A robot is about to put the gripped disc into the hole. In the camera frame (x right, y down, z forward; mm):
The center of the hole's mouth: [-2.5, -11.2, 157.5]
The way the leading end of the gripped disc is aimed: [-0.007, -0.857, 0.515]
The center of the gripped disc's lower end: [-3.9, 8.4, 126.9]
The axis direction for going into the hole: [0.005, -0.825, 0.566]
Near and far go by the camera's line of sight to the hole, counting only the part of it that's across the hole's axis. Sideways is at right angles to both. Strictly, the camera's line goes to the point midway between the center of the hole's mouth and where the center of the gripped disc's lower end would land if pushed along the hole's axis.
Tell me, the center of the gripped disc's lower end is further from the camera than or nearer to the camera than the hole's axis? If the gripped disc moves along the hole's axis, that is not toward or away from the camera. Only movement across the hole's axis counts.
nearer

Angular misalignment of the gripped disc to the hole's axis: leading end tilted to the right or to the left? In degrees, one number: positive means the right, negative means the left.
-1

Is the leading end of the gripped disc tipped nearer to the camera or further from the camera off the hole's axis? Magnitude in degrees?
nearer, 3 deg

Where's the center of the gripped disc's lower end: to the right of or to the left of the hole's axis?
left
